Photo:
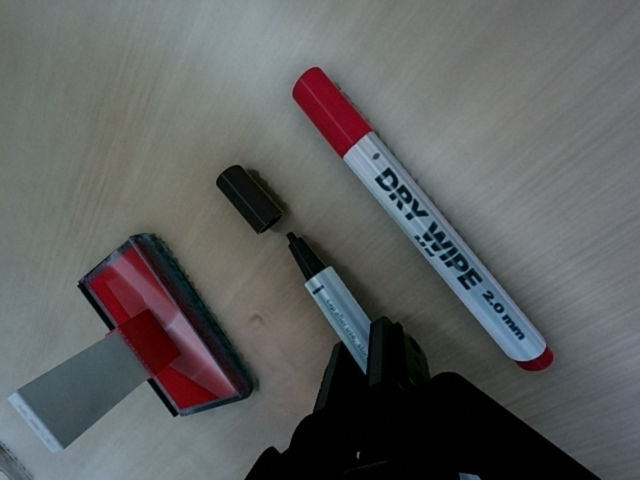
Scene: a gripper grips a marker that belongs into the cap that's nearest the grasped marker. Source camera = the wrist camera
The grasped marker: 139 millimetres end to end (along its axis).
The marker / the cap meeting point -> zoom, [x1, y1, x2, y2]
[250, 200, 360, 310]
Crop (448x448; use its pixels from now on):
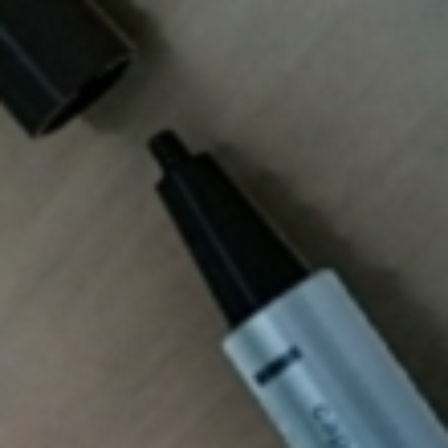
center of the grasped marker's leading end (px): x=159, y=136
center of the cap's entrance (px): x=86, y=96
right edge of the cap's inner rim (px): x=131, y=58
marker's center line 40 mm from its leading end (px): x=351, y=414
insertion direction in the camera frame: [-0.66, -0.75, -0.03]
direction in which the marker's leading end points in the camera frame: [-0.57, -0.80, 0.18]
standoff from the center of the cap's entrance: 9.3 mm
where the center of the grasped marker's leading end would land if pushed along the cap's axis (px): x=108, y=79
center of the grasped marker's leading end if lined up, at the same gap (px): x=137, y=155
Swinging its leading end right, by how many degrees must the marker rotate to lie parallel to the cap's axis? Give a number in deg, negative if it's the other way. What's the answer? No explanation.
-7
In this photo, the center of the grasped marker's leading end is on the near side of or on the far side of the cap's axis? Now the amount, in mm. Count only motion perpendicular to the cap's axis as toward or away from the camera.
Can't tell exactly from this view: probably between 10.0 mm to the near side and 4.0 mm to the far side. A closer look or another angle would help.
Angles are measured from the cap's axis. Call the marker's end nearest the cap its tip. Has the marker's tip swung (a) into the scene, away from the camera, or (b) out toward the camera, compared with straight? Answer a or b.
a
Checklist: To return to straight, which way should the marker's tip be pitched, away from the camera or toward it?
The tip should be pitched 11° toward the camera.
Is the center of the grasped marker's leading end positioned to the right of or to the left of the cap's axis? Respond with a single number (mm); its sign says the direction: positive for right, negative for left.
+3.4
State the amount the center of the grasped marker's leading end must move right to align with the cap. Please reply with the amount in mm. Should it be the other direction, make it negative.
-3.4
